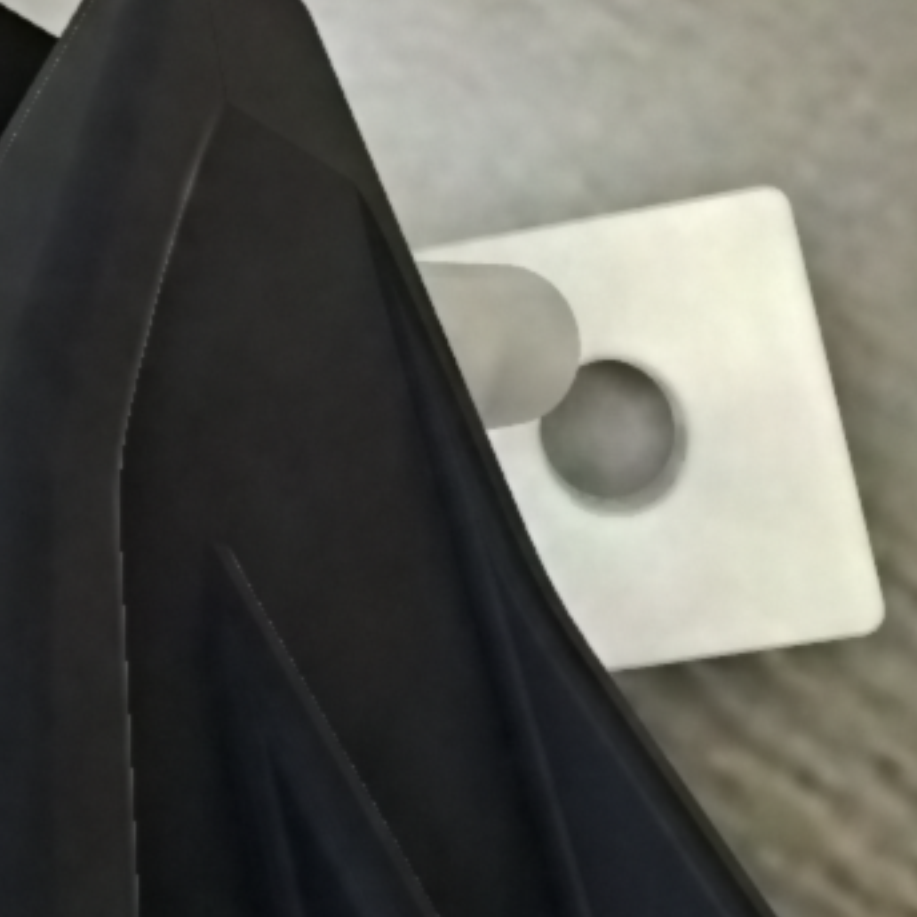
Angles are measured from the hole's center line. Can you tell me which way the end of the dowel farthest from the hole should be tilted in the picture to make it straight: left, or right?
Right
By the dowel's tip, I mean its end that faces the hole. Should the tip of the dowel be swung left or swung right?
It should be swung left.
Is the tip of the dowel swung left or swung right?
It's swung right.
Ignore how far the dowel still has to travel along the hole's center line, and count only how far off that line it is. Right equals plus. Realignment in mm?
6.5 mm
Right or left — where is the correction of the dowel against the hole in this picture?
Right
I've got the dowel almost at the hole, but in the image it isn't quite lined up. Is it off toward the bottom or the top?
top
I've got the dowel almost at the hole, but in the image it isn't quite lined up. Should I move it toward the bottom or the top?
bottom
